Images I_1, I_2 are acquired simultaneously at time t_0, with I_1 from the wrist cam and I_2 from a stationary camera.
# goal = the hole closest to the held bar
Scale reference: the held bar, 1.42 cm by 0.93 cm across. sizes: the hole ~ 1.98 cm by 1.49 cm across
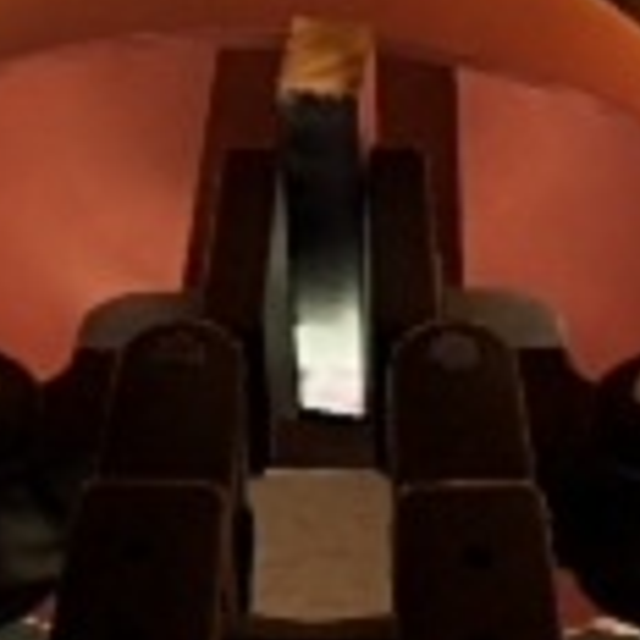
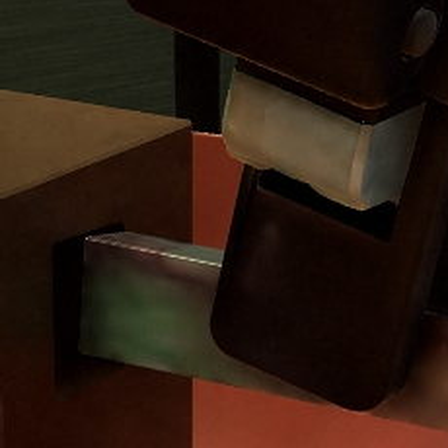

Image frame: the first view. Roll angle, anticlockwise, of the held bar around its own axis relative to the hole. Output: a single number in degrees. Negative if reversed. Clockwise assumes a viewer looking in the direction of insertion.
-6
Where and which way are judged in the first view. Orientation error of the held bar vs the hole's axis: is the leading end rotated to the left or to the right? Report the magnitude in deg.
1 degree left
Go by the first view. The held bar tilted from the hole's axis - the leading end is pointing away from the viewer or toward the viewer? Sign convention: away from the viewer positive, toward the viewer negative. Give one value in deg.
-1
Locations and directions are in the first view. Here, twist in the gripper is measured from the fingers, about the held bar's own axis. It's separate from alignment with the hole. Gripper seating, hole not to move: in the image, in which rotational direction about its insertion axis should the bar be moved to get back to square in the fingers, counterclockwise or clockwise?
Counterclockwise
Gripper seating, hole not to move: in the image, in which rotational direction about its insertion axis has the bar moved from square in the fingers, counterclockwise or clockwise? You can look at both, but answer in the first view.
Clockwise
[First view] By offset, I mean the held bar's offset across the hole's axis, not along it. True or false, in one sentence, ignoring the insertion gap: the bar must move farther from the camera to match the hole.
True, it must move farther from the camera.
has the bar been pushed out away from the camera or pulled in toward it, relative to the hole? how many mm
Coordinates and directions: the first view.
pulled in toward the camera, 3 mm
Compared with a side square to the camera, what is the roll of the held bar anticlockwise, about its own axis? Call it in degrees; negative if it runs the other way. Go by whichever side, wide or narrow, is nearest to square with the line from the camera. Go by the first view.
-10
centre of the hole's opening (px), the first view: [337, 365]
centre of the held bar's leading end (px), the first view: [339, 374]
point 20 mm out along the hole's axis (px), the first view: [330, 273]
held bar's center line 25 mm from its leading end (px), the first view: [334, 252]
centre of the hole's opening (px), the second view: [90, 307]
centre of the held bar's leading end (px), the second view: [101, 288]
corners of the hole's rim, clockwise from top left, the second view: [51, 245], [124, 213], [126, 366], [55, 406]
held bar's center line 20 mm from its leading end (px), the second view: [251, 321]
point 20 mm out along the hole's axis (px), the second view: [239, 337]
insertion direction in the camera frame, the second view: [-0.93, -0.17, 0.31]
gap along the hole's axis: 2 mm
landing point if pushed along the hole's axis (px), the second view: [87, 286]
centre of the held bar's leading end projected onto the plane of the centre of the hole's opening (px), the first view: [339, 382]
